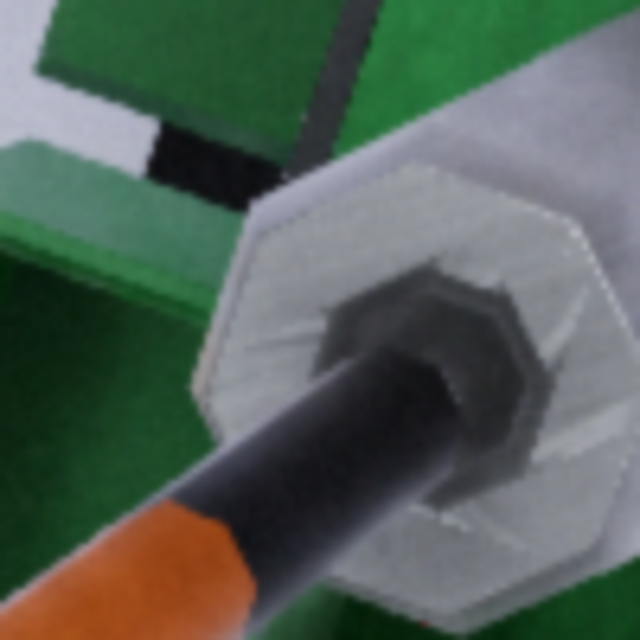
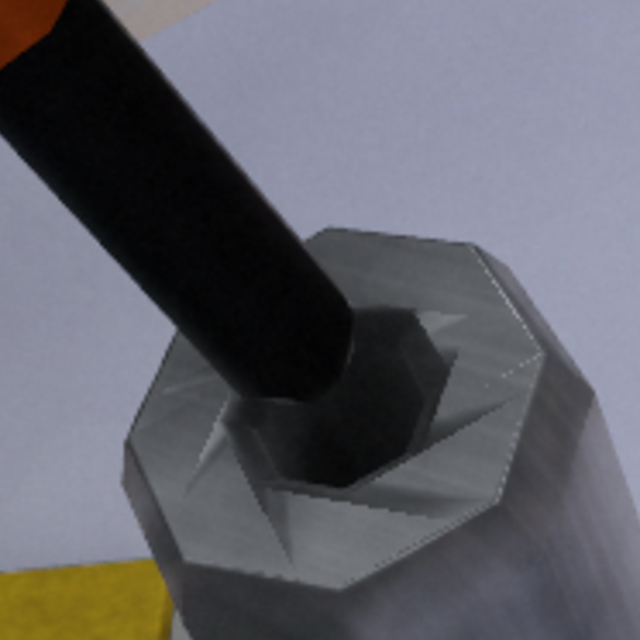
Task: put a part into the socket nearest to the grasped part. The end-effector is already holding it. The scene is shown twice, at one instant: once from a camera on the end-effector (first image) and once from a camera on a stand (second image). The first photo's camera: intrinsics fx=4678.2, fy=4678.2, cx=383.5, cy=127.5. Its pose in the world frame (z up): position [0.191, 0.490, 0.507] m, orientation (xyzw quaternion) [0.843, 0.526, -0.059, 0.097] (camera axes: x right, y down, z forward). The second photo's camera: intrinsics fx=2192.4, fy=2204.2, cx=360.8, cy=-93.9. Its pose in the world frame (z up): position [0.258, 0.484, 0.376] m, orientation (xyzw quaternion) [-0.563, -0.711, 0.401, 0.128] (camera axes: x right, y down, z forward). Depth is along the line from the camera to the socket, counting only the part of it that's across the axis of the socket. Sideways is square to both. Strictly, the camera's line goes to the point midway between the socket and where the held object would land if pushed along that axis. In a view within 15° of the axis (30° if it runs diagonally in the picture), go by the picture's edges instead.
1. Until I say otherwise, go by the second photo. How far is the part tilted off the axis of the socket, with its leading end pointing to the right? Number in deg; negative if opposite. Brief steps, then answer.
Leading end at (316, 369)
20 mm back along its center line: (101, 123)
If it were straight, that would be at (190, 110)
The difference has a component of 86.4 px to the left
At about 22.22 px/mm, that's 86.4 / 22.22 = 3.9 mm
Its back end leans asin(3.9 / 20) = 11° that way, so its leading end points to the right
Answer: +11
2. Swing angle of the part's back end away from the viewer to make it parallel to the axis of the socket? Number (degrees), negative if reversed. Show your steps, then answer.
Leading end at (316, 369)
20 mm back along its center line: (101, 123)
If it were straight, that would be at (190, 110)
The difference has a component of 37.4 px away from the viewer
At about 15.06 px/mm, that's 37.4 / 15.06 = 2.5 mm
Its back end leans asin(2.5 / 20) = 7° that way, so its leading end points toward the viewer
Answer: -7
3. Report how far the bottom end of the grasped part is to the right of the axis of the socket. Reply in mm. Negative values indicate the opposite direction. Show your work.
Leading end at (316, 369), socket at (333, 394)
Gap along the axis ≈ 2.4 mm
Pushed straight in, it lands at (329, 396)
Its miss has a component of 4.6 px to the left
Scale that way ≈ 19.53 px/mm
Offset = 4.6 / 19.53 = 0.2 mm
Answer: -0.2
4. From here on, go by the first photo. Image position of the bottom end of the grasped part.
(415, 403)
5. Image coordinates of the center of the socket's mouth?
(427, 391)
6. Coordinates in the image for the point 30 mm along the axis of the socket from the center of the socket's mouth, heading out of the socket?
(292, 500)
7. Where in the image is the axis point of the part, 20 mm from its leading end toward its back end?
(248, 529)
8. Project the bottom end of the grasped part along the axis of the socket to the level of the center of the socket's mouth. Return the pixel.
(425, 395)
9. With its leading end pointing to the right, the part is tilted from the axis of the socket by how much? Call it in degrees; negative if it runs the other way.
+11
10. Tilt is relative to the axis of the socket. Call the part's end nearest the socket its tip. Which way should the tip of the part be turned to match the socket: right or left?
Left
